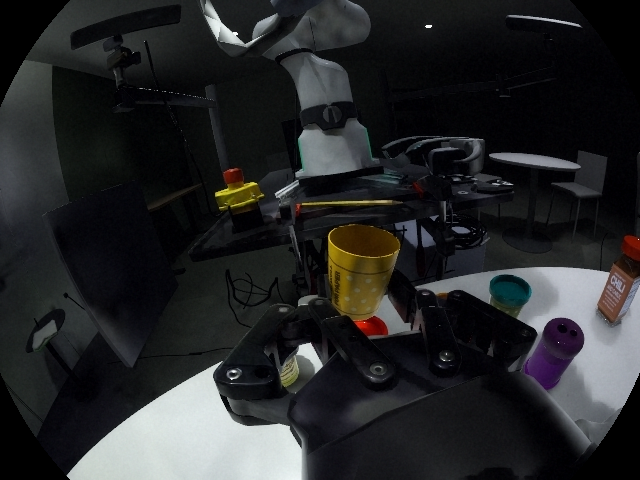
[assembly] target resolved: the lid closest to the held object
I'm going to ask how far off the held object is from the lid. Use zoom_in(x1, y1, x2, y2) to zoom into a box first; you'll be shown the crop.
zoom_in(270, 250, 460, 440)
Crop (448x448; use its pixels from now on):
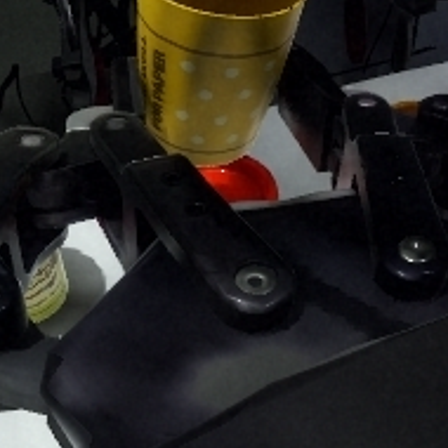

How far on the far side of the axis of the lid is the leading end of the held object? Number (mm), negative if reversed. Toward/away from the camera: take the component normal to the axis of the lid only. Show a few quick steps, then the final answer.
Lower end at (198, 128), lid at (209, 194)
Gap along the axis ≈ 37.8 mm
Pushed straight in, it lands at (207, 206)
Its miss has a component of 11.8 px toward the camera
Scale that way ≈ 1.96 px/mm
Offset = 11.8 / 1.96 = 6.0 mm
Final answer: -6.0

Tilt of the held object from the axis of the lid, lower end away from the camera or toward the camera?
away

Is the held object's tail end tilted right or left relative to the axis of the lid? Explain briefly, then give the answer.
Lower end at (198, 128)
30 mm back along its center line: (211, 51)
If it were straight, that would be at (188, 49)
The difference has a component of 23.3 px right
At about 3.43 px/mm, that's 23.3 / 3.43 = 6.8 mm
Its tail end leans asin(6.8 / 30) = 13° that way, so its lower end points left
Final answer: right
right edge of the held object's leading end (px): (254, 130)
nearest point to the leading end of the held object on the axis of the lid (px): (200, 116)
